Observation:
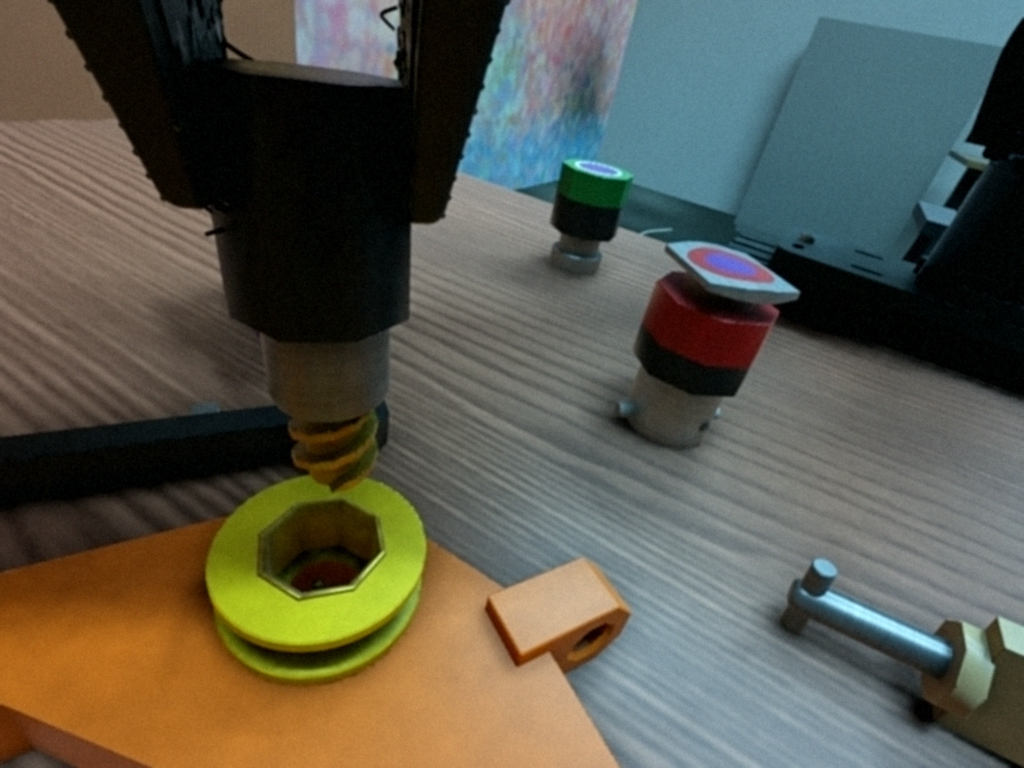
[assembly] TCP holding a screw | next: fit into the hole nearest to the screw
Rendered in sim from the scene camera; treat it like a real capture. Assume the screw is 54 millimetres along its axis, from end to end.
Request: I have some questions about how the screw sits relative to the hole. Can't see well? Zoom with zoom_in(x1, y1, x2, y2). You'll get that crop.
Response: zoom_in(0, 140, 530, 670)
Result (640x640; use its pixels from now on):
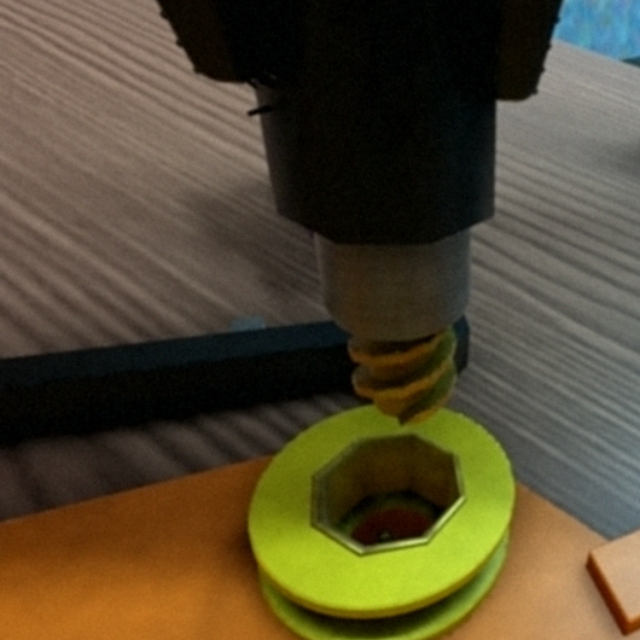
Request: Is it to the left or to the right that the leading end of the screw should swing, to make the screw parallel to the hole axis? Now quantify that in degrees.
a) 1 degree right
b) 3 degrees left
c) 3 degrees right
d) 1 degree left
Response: b
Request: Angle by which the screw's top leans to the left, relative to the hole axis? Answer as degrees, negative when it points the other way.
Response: 3
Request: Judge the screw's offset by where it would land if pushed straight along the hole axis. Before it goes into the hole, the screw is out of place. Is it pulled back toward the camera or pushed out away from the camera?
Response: Pushed out
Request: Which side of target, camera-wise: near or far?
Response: Far.
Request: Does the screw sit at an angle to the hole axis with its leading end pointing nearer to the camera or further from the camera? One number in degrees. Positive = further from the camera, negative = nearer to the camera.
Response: -3
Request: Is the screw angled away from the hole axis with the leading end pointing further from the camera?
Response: no
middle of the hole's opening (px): [389, 486]
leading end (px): [407, 397]
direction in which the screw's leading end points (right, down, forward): [-0.12, 0.84, 0.53]
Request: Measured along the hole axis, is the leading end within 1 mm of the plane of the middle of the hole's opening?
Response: no
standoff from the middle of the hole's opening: 14.5 mm
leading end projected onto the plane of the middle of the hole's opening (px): [407, 473]
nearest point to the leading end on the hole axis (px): [387, 410]
